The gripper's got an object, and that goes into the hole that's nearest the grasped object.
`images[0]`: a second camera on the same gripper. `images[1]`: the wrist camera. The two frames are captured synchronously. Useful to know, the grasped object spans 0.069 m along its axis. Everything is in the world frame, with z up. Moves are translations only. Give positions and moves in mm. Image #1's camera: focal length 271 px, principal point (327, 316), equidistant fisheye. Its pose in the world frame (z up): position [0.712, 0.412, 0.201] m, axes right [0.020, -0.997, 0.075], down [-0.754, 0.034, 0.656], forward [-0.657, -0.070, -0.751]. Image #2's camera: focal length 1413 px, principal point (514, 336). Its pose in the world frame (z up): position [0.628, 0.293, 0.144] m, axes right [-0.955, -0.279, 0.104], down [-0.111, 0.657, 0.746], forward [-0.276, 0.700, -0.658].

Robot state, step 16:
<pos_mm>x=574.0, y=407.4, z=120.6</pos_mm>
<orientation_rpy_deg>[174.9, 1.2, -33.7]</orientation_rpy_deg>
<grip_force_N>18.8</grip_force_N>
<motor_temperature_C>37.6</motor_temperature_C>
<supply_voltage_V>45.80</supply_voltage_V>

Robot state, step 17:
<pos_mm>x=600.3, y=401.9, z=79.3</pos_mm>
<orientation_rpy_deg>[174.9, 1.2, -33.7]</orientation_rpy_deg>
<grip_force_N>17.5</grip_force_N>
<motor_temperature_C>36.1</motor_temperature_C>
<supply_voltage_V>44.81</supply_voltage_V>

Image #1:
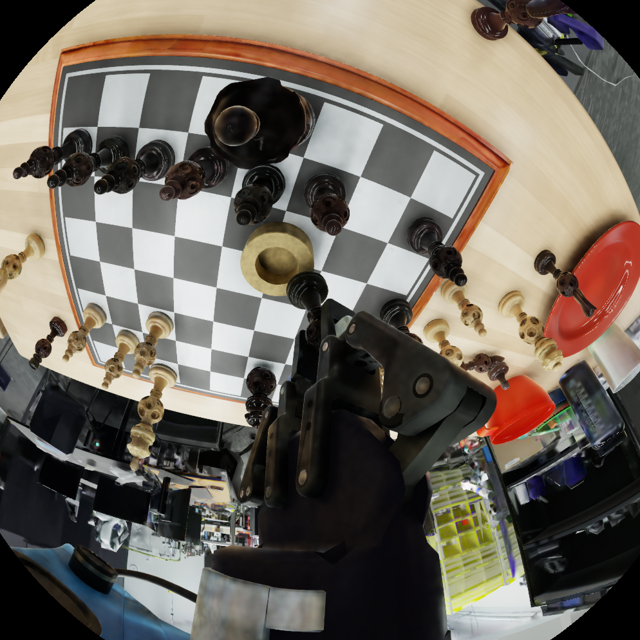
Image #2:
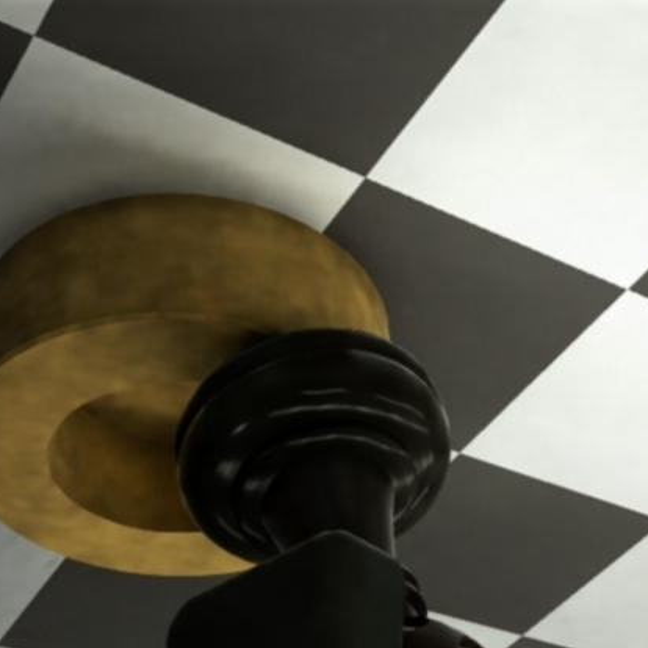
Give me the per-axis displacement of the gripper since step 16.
x=26.3, y=-5.5, z=-41.3

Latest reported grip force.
17.5 N

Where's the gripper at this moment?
x=600.3, y=401.9, z=79.3
